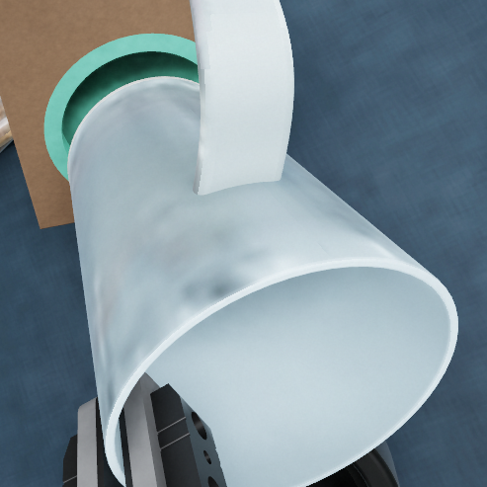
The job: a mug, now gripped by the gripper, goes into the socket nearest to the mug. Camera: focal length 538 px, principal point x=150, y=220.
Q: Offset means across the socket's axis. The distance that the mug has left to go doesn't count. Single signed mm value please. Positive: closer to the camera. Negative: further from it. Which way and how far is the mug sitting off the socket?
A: 3.9
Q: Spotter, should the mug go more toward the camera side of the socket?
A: No
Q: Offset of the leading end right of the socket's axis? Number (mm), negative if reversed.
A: 0.0
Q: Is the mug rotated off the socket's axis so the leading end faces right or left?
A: Left
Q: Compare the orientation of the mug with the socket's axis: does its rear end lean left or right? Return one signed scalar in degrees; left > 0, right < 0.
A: -5
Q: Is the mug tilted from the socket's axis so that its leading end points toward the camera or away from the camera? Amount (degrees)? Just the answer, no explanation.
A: Away, 7°
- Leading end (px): x=155, y=161
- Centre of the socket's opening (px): x=143, y=127
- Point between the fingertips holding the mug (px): x=135, y=431
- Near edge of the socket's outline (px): x=119, y=57
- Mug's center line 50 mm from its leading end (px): x=200, y=244
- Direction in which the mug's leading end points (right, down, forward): [-0.25, -0.56, 0.79]
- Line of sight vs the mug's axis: 33°
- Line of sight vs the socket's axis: 36°
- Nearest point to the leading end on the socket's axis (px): x=157, y=168
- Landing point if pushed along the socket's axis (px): x=140, y=120
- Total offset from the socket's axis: 3.9 mm
